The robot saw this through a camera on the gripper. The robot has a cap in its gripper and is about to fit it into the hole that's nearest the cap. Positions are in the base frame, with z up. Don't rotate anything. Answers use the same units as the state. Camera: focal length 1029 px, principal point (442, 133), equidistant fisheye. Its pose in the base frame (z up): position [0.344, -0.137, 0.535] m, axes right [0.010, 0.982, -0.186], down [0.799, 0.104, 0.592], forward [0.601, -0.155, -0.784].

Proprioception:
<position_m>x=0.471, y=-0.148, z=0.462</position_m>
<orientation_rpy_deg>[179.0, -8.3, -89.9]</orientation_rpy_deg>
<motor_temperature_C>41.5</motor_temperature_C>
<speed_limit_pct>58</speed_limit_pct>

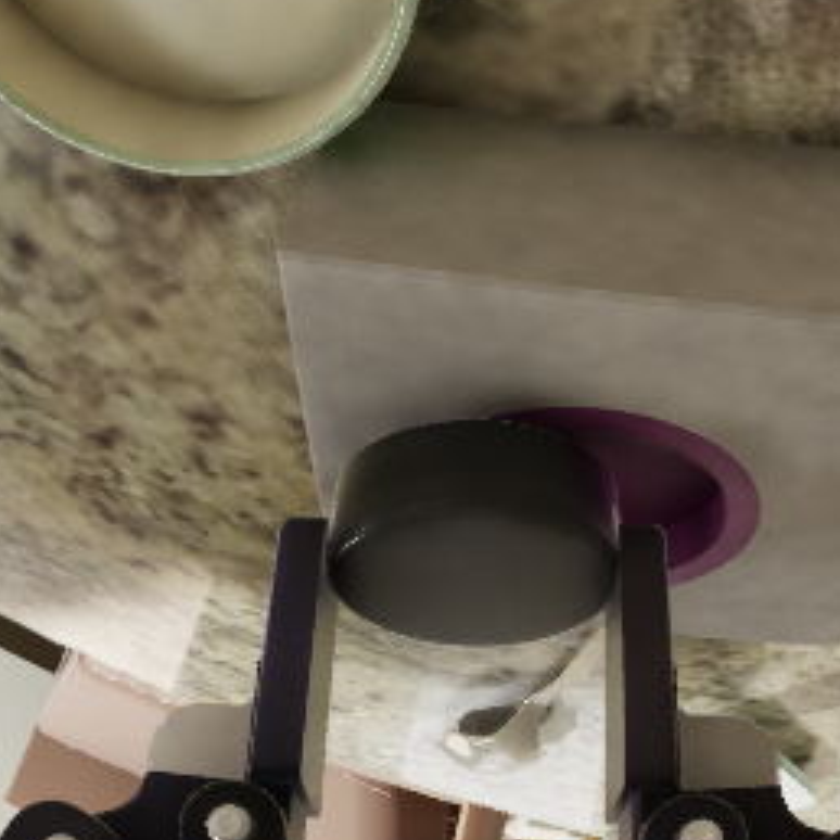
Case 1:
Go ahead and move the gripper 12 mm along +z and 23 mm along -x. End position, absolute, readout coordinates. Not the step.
x=0.448, y=-0.148, z=0.474
